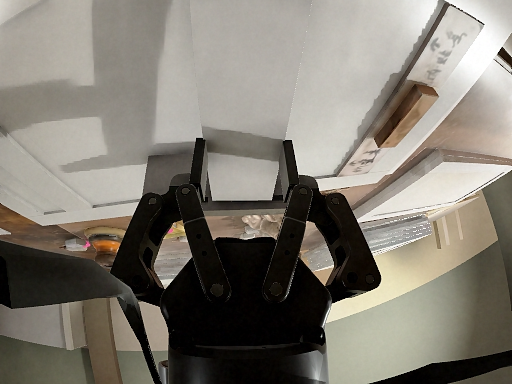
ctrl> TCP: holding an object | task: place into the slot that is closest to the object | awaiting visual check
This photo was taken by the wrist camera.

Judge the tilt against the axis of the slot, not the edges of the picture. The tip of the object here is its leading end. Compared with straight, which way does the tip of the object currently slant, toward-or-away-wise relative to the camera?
Toward the camera
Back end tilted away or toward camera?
away
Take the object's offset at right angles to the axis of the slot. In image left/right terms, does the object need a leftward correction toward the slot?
No
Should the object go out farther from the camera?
Yes
